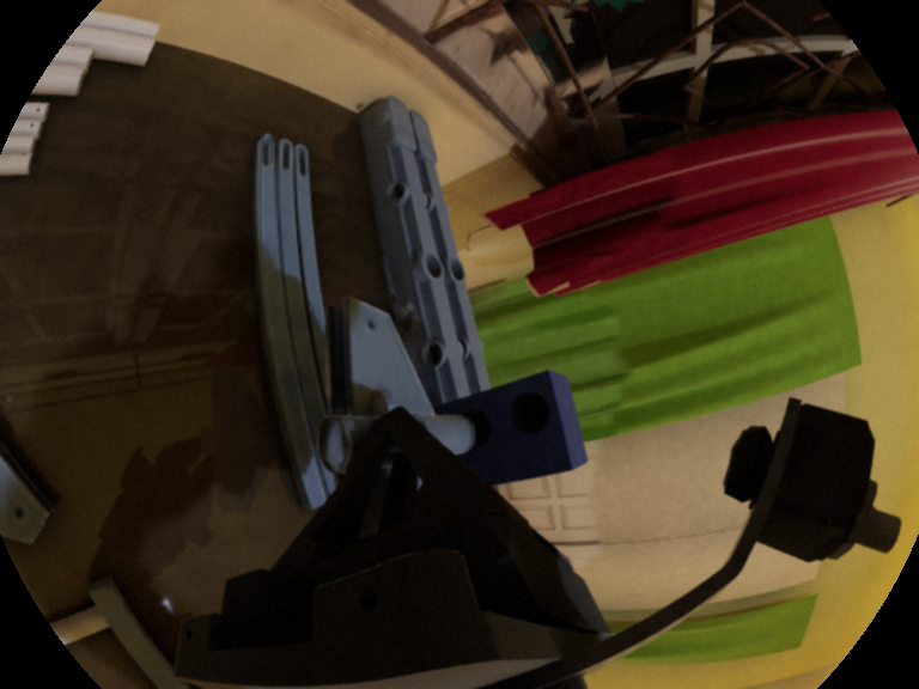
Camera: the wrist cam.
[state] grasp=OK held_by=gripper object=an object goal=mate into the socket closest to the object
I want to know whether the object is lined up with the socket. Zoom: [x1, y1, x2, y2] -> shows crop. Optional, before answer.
[410, 360, 530, 480]
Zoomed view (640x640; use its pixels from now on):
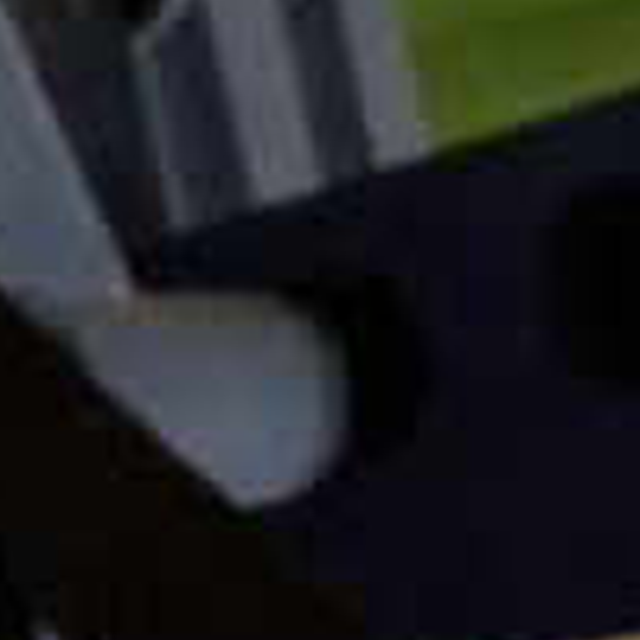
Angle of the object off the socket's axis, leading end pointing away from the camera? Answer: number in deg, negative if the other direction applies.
+1
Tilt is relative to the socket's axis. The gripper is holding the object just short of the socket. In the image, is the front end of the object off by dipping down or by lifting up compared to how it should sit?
up
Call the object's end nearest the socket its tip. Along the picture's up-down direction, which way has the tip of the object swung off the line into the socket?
Upward
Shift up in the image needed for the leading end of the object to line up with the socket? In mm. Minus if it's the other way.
+3.6
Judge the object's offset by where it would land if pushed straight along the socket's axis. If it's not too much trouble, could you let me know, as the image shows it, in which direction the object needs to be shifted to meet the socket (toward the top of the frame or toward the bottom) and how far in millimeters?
Toward the top of the frame, 3.6 mm
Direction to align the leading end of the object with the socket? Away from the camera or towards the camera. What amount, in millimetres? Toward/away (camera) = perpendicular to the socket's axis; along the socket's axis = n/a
0.0 mm
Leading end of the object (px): [258, 398]
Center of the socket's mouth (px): [334, 365]
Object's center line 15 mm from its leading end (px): [178, 407]
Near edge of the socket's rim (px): [426, 362]
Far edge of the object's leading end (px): [171, 398]
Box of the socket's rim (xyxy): [247, 262, 426, 468]
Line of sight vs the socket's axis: 31 degrees
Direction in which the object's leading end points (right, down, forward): [0.54, 0.15, 0.83]
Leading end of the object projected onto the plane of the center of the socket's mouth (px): [334, 395]
